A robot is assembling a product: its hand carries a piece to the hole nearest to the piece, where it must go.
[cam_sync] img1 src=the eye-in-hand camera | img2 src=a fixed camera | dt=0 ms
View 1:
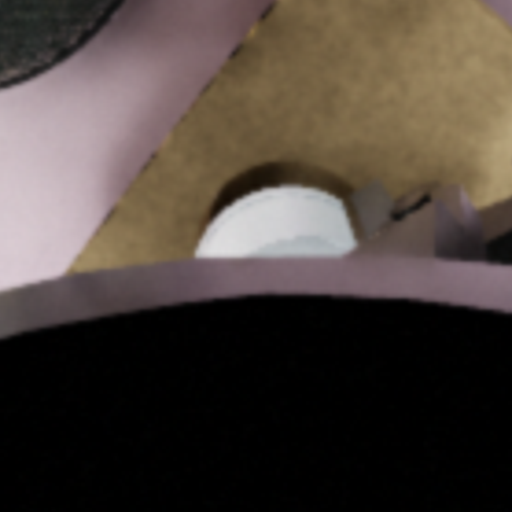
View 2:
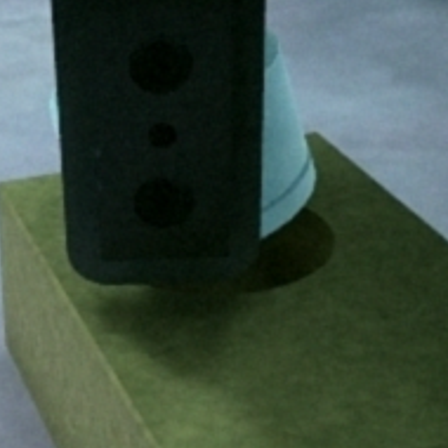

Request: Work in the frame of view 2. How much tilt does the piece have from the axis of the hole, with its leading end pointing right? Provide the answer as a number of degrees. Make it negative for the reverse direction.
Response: 14.2
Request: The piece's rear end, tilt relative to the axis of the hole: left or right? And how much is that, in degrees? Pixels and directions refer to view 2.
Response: 14.2° left
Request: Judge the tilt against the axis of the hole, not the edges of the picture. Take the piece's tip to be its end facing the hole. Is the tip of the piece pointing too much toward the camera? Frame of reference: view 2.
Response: No
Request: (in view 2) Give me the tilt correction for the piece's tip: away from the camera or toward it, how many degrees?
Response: Toward the camera, 5.1°
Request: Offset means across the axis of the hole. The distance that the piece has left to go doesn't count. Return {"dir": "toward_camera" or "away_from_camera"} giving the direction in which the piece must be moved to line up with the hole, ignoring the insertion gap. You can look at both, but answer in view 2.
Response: {"dir": "toward_camera"}
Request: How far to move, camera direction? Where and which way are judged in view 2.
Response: 1.0 mm toward the camera.
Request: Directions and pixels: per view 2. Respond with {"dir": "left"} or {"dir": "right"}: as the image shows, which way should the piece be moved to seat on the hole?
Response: {"dir": "right"}
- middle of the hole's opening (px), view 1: (287, 251)
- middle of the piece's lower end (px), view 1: (285, 272)
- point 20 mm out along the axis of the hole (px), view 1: (276, 286)
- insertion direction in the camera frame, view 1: [0.11, -0.35, 0.93]
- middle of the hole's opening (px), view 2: (214, 238)
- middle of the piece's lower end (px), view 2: (198, 200)
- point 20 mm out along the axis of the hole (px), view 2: (215, 92)
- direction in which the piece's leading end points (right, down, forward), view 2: [0.33, 0.81, 0.48]
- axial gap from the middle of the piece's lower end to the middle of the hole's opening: 4.9 mm
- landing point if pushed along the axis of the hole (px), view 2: (198, 234)
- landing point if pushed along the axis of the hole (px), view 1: (288, 264)
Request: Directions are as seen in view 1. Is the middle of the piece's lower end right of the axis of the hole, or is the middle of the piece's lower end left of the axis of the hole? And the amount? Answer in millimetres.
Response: 0.7 mm right
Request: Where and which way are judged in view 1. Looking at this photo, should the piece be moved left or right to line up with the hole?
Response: It should be moved left.
